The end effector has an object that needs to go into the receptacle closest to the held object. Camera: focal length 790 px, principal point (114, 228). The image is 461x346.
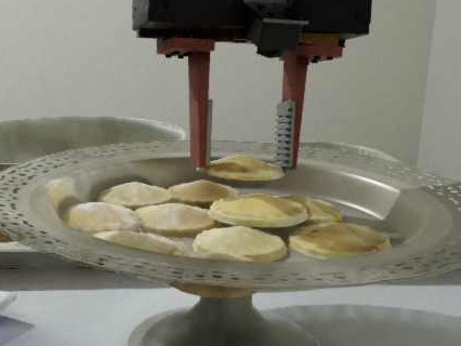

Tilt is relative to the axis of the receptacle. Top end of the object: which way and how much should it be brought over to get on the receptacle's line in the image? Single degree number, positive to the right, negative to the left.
-2.4°
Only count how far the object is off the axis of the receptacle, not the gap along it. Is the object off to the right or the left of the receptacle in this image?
The right
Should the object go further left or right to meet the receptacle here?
left
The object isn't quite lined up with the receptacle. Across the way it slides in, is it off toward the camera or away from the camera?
away
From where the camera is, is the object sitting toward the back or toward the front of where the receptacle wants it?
back
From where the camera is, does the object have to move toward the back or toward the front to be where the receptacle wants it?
front
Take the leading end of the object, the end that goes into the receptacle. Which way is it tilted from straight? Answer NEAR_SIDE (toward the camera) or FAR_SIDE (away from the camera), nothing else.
NEAR_SIDE
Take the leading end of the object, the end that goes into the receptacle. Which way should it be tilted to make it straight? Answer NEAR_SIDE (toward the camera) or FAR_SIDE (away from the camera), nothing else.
FAR_SIDE
